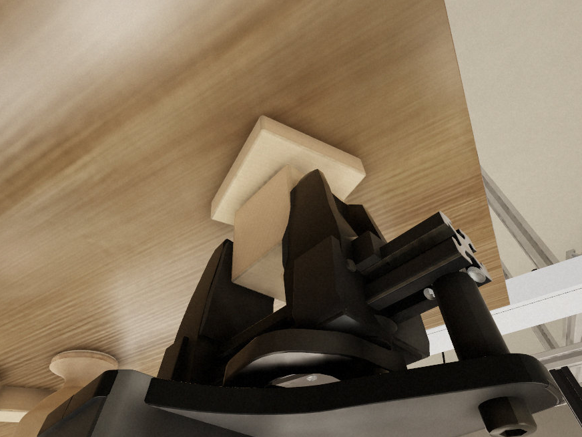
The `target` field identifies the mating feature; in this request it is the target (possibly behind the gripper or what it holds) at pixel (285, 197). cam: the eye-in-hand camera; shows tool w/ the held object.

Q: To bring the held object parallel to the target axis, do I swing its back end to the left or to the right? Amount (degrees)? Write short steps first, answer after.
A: Leading end at x=289, y=207
10 mm back along its center line: x=291, y=227
If it were straight, that would be at x=292, y=227
The difference has a component of 0.2 px to the left
At about 2.83 px/mm, that's 0.2 / 2.83 = 0.1 mm
Its back end leans asin(0.1 / 10) = 1° that way, so its leading end points to the right
So: Right, 1 degree
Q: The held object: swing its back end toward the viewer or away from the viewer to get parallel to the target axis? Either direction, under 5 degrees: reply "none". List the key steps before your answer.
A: Leading end at x=289, y=207
10 mm back along its center line: x=291, y=227
If it were straight, that would be at x=292, y=227
The difference has a component of 0.1 px away from the viewer
At about 1.85 px/mm, that's 0.1 / 1.85 = 0.1 mm
Its back end leans asin(0.1 / 10) = 1° that way, so its leading end points toward the viewer
So: none
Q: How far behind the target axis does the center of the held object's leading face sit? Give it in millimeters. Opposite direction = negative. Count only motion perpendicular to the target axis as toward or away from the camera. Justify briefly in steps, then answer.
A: Leading end at x=289, y=207, target at x=285, y=197
Gap along the axis ≈ 3.1 mm
Pushed straight on, it lands at x=288, y=201
Its miss has a component of 3.6 px away from the viewer
Scale that way ≈ 1.87 px/mm
Offset = 3.6 / 1.87 = 1.9 mm
So: +1.9
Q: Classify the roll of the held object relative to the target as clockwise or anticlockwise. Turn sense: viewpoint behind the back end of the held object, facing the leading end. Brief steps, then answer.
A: Across its leading end, its midline runs from x=263, y=228 to x=318, y=182
Matched to the target, that would run from x=270, y=231 to x=311, y=179
So it's rolled about 12° clockwise
So: Clockwise
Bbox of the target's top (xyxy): [208, 128, 368, 246]
